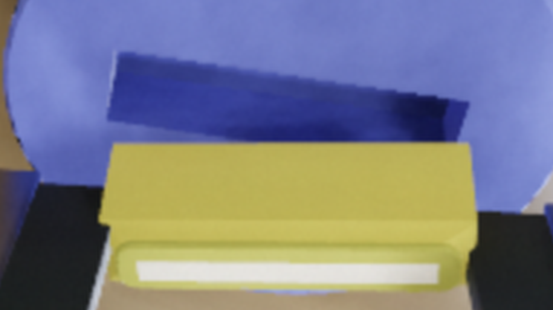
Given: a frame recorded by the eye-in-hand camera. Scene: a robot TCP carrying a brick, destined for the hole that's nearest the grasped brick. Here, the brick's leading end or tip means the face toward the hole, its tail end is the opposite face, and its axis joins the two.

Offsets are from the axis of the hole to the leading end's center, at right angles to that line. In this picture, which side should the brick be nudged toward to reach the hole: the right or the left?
It should be nudged toward the left.

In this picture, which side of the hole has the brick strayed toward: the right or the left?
It has strayed toward the right.

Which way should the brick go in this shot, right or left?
It should go left.

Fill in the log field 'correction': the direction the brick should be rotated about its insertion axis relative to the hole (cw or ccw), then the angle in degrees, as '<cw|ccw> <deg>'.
cw 12

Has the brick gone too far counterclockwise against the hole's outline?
Yes

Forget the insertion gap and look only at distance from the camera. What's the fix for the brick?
Move it toward the camera.
